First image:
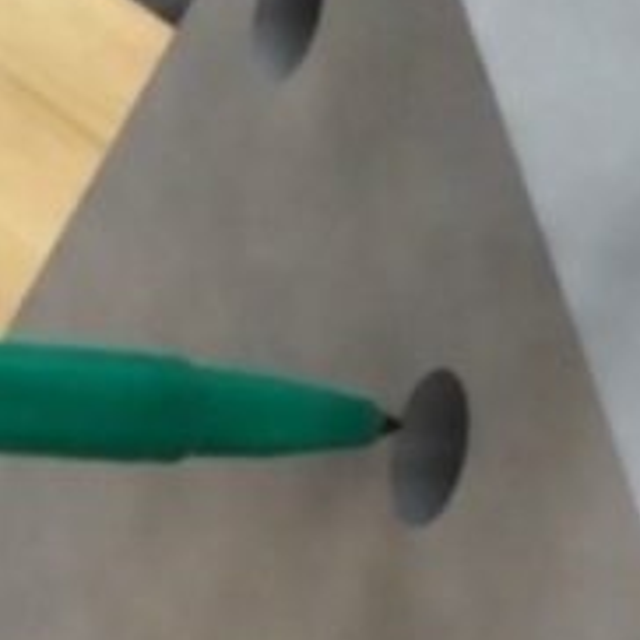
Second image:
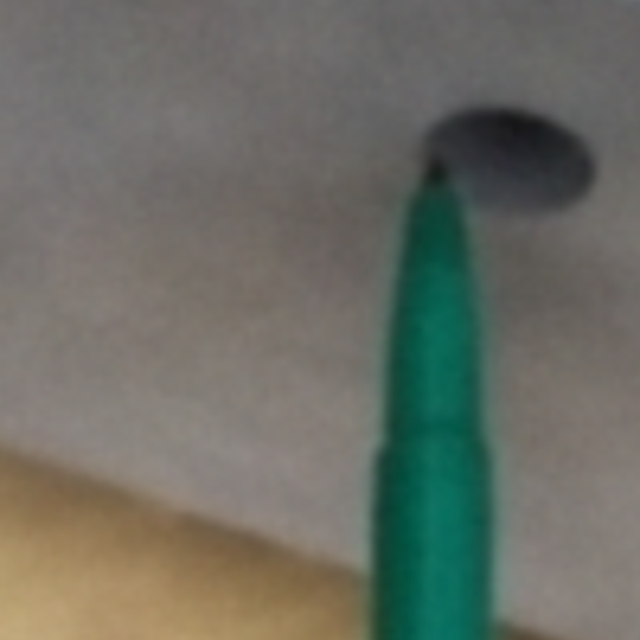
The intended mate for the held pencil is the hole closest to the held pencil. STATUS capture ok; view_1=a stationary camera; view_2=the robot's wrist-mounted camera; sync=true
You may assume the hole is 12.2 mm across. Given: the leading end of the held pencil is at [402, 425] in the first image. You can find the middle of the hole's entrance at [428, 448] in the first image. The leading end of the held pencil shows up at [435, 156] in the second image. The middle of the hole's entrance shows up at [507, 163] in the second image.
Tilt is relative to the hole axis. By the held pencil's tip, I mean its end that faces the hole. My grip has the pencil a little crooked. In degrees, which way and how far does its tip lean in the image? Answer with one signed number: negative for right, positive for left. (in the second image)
12°
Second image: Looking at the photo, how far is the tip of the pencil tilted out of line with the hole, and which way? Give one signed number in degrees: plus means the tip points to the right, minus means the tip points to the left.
-12°
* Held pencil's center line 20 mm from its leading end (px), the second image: [433, 436]
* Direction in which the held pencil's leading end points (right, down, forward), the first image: [0.81, 0.05, 0.59]
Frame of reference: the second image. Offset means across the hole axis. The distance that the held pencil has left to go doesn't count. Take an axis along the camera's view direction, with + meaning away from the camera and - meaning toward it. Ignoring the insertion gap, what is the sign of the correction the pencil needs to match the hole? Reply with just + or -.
-
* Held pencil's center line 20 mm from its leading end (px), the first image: [189, 411]
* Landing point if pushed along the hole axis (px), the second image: [436, 154]
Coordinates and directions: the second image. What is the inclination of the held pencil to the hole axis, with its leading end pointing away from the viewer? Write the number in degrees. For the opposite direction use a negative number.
-2
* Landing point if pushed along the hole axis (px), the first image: [404, 426]
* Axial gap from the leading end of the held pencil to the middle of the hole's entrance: 0.2 mm
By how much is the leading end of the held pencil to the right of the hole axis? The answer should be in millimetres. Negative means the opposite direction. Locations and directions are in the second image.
-4.9
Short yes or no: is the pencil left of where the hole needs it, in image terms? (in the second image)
Yes
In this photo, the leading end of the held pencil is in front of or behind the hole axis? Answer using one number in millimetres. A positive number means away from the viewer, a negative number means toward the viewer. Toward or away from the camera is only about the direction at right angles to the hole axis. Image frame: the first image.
4.8
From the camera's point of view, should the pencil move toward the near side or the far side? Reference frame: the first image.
Toward the near side.
